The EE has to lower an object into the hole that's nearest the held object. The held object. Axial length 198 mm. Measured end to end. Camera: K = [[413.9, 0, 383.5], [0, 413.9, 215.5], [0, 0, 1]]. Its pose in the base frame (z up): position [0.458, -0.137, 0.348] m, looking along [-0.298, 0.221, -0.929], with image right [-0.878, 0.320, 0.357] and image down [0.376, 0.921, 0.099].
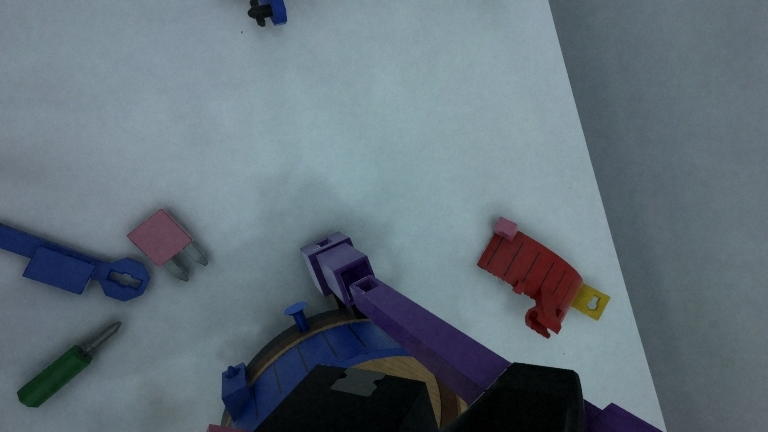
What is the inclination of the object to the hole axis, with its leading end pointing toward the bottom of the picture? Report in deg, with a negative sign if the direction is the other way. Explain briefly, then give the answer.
Leading end at x=360, y=288
50 mm back along its center line: x=396, y=315
If it were straight, that would be at x=389, y=313
The difference has a component of 3.4 px toward the bottom of the picture
At about 1.84 px/mm, that's 3.4 / 1.84 = 1.8 mm
Its tail end leans asin(1.8 / 50) = 2° that way, so its leading end points toward the top of the picture
Answer: -2
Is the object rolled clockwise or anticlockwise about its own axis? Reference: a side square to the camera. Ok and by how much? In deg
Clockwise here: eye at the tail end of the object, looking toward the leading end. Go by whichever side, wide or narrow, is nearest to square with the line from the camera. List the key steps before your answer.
Across its leading end, its midline runs from x=351, y=292 to x=368, y=284
Square to the camera, that would run from x=354, y=296 to x=366, y=280
So it's rolled about 30° clockwise
Answer: Clockwise, 30 degrees
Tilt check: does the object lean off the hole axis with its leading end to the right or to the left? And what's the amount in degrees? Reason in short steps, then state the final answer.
Leading end at x=360, y=288
50 mm back along its center line: x=396, y=315
If it were straight, that would be at x=389, y=313
The difference has a component of 7.8 px to the right
At about 1.78 px/mm, that's 7.8 / 1.78 = 4.4 mm
Its tail end leans asin(4.4 / 50) = 5° that way, so its leading end points to the left
Answer: Left, 5 degrees
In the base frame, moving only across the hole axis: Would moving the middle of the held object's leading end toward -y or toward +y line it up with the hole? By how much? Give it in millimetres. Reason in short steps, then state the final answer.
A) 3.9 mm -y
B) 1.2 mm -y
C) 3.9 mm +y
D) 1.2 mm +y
Move to the right ≈ 1.5 mm, along [-0.94, 0.34, 0.00]
Move toward the bottom of the picture ≈ -1.8 mm, along [0.34, 0.94, 0.00]
y: 1.5 × 0.34 + -1.8 × 0.94 = -1.2 mm
Answer: B
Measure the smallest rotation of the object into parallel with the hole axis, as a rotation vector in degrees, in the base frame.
[4, 4, 0]
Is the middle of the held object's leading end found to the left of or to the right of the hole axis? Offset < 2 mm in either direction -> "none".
none
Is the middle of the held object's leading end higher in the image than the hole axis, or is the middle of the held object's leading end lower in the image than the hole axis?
Lower
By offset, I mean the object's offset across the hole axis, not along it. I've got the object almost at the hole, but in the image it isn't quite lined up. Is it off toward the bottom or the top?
bottom
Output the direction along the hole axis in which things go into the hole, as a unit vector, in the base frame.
[0.00, 0.00, -1.00]
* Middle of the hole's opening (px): x=357, y=281
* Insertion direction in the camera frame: [-0.36, -0.10, 0.93]
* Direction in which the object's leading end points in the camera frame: [-0.44, -0.13, 0.89]
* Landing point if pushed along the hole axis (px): x=355, y=284
